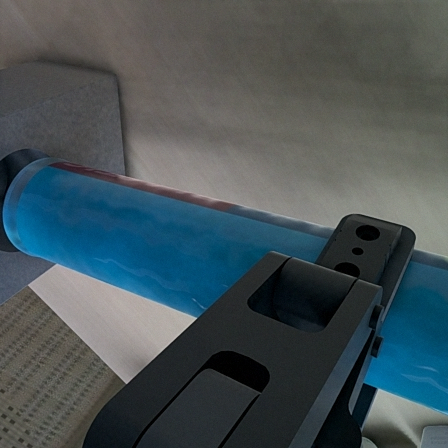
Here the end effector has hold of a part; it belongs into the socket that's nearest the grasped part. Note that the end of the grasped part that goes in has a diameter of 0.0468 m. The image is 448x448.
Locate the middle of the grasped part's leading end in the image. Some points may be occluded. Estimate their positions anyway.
(44,206)

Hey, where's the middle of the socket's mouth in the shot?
(24,201)

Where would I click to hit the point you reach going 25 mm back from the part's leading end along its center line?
(83,218)

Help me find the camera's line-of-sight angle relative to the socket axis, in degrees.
46

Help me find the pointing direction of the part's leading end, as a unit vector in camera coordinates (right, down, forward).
[-0.86, -0.24, 0.45]

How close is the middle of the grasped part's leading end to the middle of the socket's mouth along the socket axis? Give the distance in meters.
0.007 m

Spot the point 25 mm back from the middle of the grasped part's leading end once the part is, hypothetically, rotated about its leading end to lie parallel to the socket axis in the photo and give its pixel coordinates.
(86,220)

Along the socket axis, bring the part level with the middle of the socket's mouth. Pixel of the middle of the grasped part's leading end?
(34,202)

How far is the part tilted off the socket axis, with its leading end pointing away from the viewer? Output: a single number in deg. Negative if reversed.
5

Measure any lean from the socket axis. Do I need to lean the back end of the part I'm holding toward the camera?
No.

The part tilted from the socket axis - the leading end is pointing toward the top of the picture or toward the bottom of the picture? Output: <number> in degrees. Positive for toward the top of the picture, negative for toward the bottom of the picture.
-1

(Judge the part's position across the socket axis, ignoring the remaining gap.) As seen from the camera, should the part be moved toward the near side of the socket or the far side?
near

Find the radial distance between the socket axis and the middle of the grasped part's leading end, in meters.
0.006
